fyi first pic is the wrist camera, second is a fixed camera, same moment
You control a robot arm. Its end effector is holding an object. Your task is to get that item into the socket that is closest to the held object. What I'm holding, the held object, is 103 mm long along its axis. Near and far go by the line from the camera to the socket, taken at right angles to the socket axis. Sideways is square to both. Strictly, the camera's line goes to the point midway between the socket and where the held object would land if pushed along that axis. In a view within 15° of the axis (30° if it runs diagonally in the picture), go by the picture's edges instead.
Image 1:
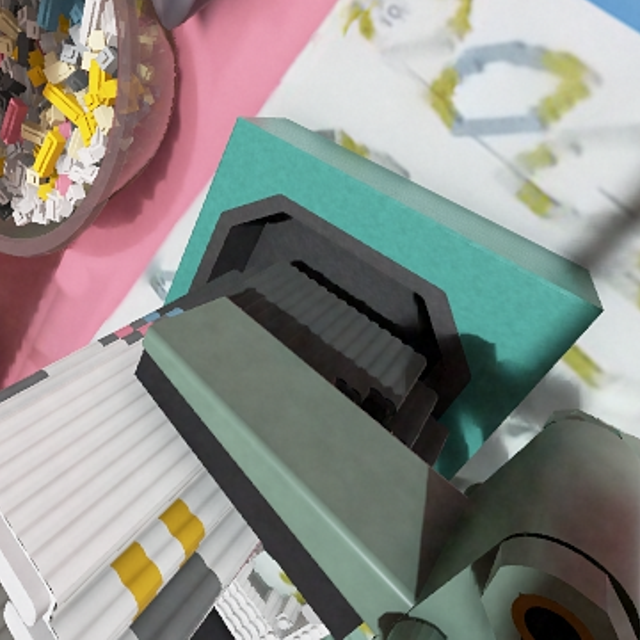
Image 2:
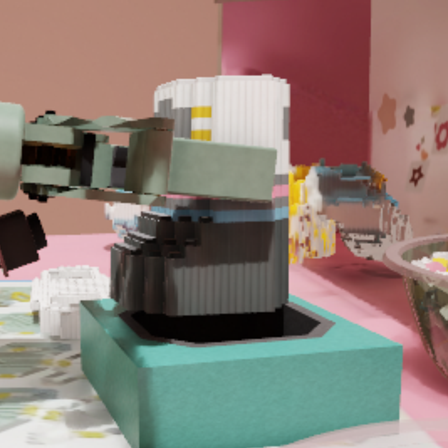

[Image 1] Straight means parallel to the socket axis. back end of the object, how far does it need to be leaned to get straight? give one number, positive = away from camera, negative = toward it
-3°
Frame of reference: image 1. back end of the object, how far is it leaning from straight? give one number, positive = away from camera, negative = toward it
+3°
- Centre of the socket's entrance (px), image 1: [302, 330]
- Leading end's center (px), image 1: [305, 378]
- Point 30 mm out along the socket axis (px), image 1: [260, 367]
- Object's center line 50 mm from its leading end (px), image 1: [212, 472]
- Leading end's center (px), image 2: [195, 300]
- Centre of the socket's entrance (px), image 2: [221, 318]
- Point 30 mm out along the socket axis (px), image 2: [222, 256]
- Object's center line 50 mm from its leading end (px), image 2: [196, 197]
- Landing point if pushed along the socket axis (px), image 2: [195, 314]
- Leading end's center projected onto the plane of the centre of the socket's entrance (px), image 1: [314, 368]
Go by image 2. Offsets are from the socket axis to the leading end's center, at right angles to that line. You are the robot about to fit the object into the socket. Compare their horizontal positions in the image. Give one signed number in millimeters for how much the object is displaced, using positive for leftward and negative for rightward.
+12.2 mm
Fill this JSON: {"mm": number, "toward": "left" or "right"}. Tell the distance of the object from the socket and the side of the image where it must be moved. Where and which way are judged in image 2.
{"mm": 12.2, "toward": "right"}
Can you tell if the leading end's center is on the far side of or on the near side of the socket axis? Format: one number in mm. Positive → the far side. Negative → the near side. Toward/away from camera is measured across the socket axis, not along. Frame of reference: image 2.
5.2
